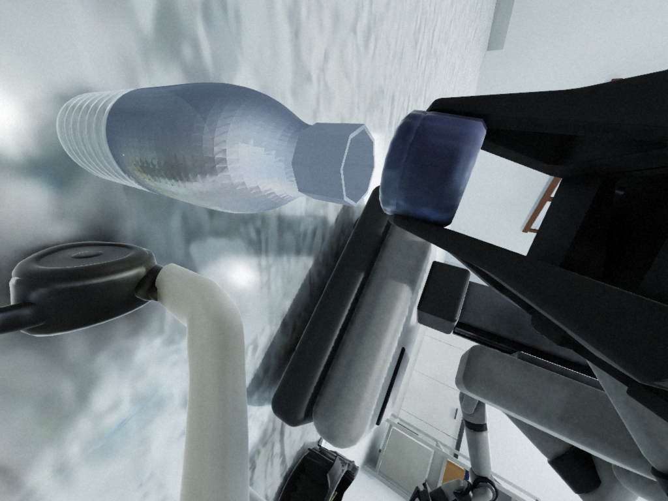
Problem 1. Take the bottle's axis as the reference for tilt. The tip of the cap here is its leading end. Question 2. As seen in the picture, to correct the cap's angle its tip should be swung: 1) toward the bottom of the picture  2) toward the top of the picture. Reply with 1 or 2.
1

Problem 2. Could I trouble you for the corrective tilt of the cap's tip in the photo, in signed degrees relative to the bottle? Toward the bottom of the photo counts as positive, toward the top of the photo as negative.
+6°

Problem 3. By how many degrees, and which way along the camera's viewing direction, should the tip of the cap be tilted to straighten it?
4° away from the camera

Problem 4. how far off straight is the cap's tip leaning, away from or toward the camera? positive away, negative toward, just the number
-4°

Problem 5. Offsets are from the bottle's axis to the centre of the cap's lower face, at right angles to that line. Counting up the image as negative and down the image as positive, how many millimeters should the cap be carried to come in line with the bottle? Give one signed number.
+2 mm

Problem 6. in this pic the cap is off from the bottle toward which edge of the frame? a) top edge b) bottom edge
a

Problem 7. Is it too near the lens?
No

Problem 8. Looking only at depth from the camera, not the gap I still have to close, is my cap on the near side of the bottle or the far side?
It's on the far side.
